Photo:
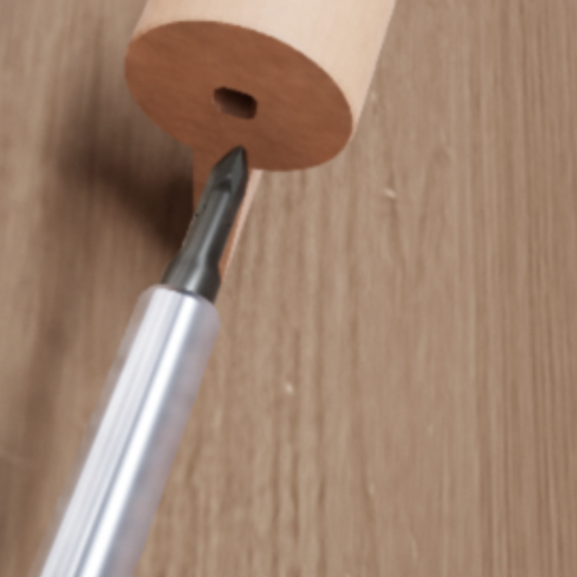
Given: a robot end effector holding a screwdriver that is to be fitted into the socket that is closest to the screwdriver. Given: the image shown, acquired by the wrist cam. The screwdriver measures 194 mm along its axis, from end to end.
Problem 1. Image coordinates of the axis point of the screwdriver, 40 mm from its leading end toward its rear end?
(102, 512)
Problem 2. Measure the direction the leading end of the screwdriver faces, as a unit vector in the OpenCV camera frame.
[0.35, -0.84, 0.41]
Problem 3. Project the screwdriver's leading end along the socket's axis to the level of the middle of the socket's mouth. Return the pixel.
(260, 96)
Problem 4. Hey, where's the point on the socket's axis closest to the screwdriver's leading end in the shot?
(215, 154)
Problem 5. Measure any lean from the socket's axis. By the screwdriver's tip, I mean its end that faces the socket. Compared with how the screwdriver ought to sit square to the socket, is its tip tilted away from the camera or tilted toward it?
Away from the camera
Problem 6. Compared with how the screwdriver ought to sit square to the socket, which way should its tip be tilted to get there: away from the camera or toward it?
Toward it
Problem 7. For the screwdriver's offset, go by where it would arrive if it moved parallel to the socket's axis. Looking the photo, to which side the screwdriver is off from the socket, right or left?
Right
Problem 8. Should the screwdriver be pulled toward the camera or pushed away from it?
pushed
